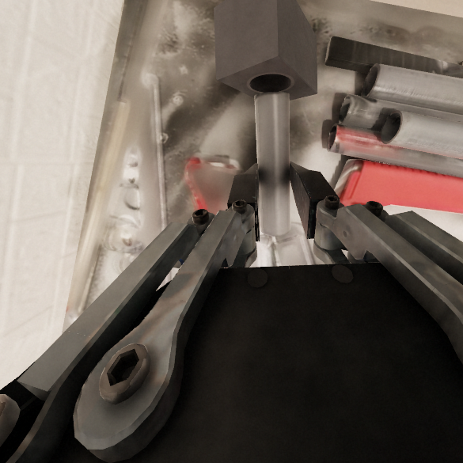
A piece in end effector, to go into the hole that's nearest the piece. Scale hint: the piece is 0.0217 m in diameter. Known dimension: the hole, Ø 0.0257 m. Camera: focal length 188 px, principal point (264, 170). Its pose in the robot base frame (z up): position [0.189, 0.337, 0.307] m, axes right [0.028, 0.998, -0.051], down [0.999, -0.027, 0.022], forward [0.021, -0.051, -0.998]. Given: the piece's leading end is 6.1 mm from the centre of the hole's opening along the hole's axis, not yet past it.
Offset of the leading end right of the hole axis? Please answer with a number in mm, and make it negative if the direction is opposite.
1
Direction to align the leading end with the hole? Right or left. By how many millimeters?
1 mm left
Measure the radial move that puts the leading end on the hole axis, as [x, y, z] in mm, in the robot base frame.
[0.0, -0.6, 1.9]
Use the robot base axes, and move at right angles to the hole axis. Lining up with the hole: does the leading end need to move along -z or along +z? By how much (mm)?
2 mm +z
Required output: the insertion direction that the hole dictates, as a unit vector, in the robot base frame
[-1.00, 0.00, 0.00]
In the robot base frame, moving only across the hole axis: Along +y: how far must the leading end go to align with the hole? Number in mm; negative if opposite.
-1
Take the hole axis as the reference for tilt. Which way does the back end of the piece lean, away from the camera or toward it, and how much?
Away from the camera, 11 degrees.
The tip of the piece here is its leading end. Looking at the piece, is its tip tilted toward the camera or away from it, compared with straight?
toward
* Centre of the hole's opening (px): (270, 84)
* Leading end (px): (271, 95)
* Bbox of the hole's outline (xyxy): [249, 74, 291, 92]
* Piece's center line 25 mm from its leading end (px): (272, 135)
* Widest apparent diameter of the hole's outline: 42 px
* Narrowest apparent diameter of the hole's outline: 18 px
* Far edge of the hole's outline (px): (270, 92)
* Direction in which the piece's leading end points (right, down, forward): [-0.04, -0.98, -0.21]
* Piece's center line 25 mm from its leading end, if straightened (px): (272, 135)
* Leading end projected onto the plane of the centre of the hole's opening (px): (271, 85)
